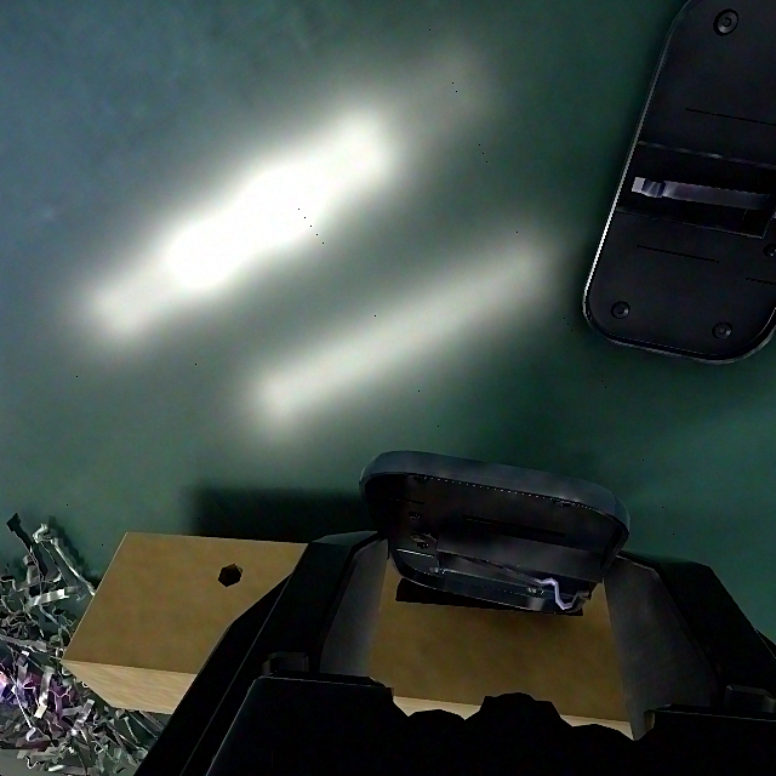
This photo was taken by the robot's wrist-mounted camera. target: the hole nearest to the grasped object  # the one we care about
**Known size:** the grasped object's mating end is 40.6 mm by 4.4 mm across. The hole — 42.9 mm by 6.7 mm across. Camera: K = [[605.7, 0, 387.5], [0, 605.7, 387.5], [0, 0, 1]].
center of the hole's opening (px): (487, 595)
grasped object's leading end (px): (485, 591)
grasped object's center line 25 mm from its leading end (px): (486, 561)
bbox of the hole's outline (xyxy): [395, 576, 582, 615]
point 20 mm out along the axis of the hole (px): (487, 549)
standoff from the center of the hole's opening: 1 mm
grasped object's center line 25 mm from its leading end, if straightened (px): (484, 532)
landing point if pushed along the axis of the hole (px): (485, 593)
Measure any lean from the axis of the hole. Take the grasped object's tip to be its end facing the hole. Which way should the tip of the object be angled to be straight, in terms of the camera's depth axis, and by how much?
Toward the camera, 15°
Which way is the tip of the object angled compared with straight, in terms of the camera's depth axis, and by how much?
Away from the camera, 15°
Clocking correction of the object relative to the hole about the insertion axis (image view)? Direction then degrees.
CCW 7 deg
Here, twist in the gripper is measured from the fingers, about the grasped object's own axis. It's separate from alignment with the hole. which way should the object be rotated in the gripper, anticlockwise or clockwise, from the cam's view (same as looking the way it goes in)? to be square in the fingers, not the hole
anticlockwise
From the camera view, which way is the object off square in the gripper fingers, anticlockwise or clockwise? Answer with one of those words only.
clockwise
